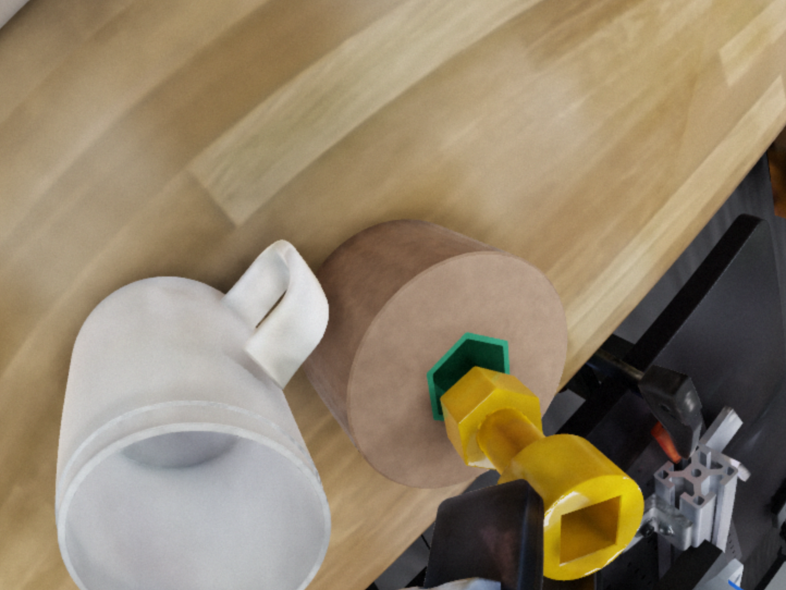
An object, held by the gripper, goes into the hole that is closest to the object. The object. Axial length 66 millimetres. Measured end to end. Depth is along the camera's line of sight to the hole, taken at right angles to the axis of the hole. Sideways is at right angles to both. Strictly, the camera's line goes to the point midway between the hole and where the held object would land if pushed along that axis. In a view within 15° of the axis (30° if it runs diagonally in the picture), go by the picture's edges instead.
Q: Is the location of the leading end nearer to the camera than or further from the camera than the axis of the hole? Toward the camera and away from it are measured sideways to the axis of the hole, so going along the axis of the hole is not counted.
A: Further
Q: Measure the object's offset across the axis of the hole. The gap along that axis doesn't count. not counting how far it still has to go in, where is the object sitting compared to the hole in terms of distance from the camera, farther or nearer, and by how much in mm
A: farther, 4 mm
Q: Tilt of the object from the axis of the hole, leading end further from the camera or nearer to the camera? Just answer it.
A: Further
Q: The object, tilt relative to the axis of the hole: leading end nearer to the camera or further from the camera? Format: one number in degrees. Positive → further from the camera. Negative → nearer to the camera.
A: 14
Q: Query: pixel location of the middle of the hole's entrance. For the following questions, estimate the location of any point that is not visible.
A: (471, 380)
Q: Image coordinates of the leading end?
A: (480, 406)
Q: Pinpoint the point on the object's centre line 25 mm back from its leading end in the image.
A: (512, 444)
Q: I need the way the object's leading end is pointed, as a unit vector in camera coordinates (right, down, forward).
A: [-0.40, -0.25, 0.88]
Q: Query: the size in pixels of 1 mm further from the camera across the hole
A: 2.3
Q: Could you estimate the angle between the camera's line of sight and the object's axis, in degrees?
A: 33°
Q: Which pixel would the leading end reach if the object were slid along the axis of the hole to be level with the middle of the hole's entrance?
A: (469, 397)
